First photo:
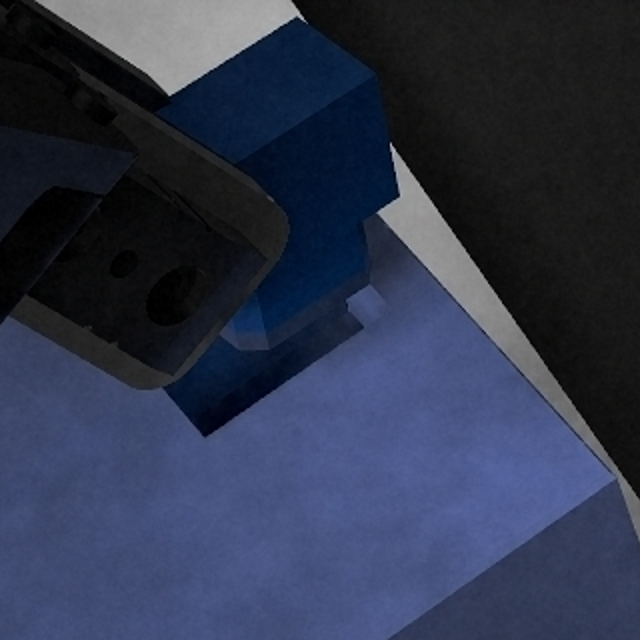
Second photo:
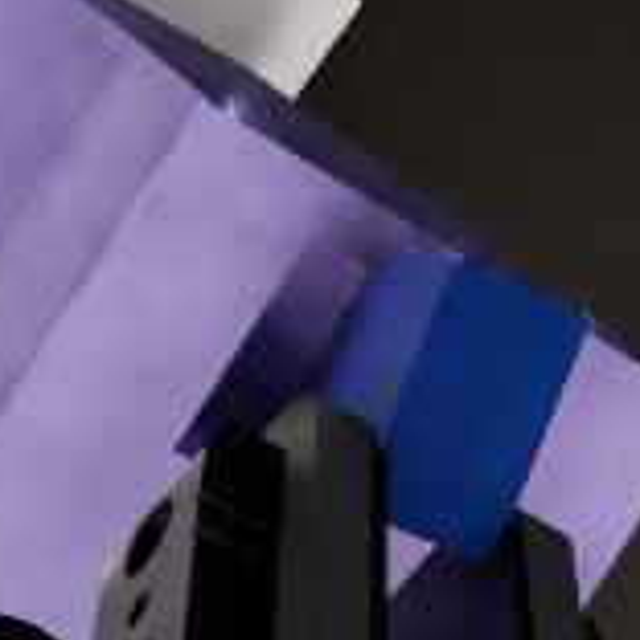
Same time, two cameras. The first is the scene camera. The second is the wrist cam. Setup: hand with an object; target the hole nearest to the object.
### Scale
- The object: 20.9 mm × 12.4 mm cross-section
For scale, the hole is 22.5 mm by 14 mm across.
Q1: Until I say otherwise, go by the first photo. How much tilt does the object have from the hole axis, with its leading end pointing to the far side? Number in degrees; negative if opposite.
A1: -10
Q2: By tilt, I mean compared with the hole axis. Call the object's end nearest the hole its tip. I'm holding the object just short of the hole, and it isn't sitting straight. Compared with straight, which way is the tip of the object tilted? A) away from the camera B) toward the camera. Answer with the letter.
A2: B
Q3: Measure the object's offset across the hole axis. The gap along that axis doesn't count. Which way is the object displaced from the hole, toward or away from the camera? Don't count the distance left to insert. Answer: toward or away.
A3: toward
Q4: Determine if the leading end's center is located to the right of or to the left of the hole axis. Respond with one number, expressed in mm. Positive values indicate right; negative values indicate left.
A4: +4.2
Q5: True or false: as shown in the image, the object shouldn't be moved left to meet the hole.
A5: False
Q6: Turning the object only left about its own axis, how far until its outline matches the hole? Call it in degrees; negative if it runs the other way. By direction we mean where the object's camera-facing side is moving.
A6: +7
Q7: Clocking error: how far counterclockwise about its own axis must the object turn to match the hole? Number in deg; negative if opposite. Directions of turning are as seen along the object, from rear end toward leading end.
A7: -7
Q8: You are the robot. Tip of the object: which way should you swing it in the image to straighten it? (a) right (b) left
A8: a
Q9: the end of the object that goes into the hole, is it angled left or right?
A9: left
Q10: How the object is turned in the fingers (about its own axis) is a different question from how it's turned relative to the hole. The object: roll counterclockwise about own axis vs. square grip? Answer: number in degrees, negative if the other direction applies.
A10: +7
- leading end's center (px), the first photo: (293, 297)
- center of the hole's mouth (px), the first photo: (260, 329)
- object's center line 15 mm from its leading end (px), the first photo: (269, 184)
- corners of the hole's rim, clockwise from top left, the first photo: (129, 350), (314, 222), (392, 308), (204, 438)
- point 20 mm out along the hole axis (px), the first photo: (211, 212)
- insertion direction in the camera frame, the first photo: [0.19, 0.54, 0.82]
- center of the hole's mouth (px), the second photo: (305, 378)
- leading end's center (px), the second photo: (369, 375)
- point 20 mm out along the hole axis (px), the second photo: (381, 457)
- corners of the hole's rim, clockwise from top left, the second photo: (311, 234), (434, 307), (299, 517), (173, 450)
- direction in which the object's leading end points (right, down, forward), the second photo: [-0.32, -0.01, 0.95]
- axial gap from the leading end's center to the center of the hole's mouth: 4.9 mm
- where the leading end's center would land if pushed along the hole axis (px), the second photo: (351, 357)
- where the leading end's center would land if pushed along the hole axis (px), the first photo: (305, 325)
